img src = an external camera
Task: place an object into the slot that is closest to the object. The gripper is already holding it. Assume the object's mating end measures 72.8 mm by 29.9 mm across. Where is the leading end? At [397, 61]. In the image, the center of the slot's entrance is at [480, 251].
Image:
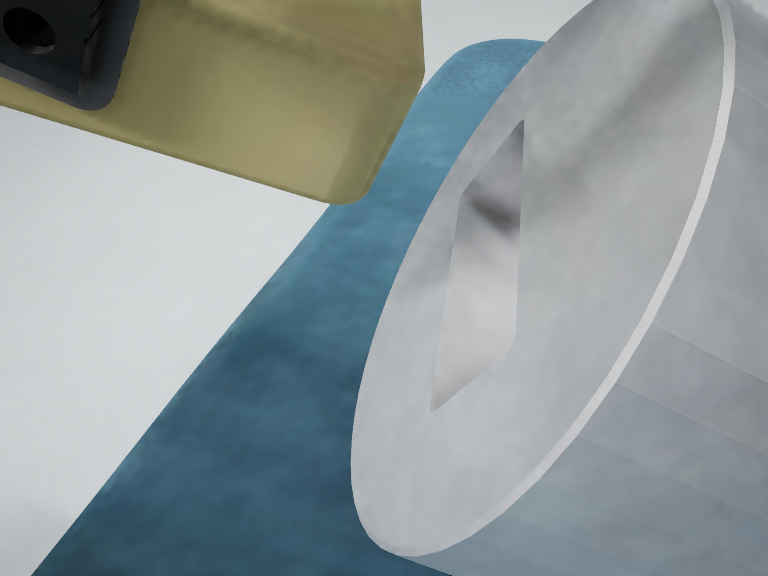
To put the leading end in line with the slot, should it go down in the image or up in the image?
down

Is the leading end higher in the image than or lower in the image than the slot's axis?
higher

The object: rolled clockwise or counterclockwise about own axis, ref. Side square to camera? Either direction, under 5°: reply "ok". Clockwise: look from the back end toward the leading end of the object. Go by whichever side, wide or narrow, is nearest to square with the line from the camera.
clockwise

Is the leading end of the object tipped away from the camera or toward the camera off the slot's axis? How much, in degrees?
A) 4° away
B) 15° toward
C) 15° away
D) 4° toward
A

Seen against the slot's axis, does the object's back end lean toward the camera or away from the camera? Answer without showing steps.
toward

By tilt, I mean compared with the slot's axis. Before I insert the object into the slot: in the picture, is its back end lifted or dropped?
Dropped

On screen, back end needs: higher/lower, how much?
Higher, 8°

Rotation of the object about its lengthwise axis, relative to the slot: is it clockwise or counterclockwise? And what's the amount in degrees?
3° counterclockwise

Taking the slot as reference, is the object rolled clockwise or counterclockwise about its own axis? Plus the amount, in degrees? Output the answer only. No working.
3° counterclockwise
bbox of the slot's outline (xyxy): [428, 115, 524, 416]
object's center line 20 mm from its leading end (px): [308, 26]
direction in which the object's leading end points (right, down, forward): [0.93, 0.27, 0.26]
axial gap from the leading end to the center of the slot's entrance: 36 mm
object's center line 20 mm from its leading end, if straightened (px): [312, 13]
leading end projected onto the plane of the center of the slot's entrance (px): [536, 140]
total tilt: 9°
